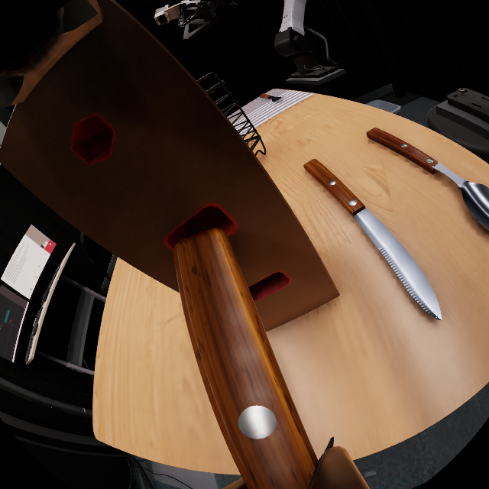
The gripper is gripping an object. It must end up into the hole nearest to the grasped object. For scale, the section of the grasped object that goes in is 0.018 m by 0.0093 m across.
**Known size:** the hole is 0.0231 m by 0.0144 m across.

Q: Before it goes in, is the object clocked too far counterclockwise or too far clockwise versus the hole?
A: clockwise
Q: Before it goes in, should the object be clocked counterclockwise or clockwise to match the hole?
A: counterclockwise
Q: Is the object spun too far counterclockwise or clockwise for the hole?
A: Clockwise
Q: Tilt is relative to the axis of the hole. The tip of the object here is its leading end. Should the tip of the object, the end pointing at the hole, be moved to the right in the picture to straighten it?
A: Yes
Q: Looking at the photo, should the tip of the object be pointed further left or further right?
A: It should be pointed further right.
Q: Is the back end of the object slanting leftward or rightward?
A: It slants rightward.
